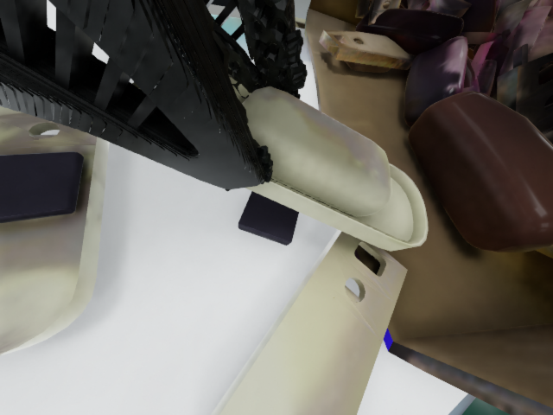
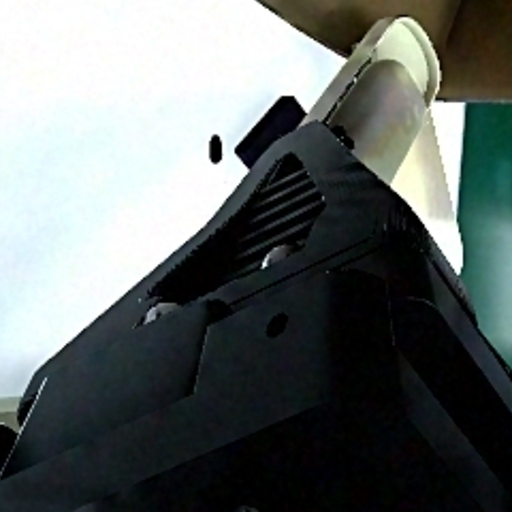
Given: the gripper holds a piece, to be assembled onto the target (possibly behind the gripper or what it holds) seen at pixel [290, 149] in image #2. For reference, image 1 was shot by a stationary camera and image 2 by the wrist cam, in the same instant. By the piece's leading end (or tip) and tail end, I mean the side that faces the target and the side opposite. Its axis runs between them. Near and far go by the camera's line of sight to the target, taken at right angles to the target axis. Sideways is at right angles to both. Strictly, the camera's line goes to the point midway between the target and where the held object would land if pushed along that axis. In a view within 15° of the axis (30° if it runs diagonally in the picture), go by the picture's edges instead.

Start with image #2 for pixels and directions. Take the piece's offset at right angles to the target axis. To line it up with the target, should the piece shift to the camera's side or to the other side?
the other side
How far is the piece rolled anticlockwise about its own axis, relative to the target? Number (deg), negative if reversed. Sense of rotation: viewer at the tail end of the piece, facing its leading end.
-0.6
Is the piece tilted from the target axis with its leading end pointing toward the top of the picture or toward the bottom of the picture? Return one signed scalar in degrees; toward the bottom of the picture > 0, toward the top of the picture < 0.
5.3
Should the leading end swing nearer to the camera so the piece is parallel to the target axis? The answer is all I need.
No
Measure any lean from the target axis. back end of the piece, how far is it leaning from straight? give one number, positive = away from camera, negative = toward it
+3.5°
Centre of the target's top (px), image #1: (272, 210)
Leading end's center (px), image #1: (287, 162)
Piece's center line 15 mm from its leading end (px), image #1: (307, 129)
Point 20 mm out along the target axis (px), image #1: (283, 189)
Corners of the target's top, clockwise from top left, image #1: (255, 180), (303, 198), (292, 243), (236, 224)
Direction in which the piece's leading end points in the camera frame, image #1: [-0.32, 0.39, 0.86]
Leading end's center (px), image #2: (337, 154)
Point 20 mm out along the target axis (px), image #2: (327, 155)
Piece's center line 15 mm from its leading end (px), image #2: (375, 155)
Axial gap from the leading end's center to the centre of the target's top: 30.0 mm
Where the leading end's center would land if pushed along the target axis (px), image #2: (278, 145)
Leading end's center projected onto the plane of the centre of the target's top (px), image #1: (270, 201)
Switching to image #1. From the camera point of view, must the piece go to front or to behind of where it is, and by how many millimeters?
To front, 4.3 mm
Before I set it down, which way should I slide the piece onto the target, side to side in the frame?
Right
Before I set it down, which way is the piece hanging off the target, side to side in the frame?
Left
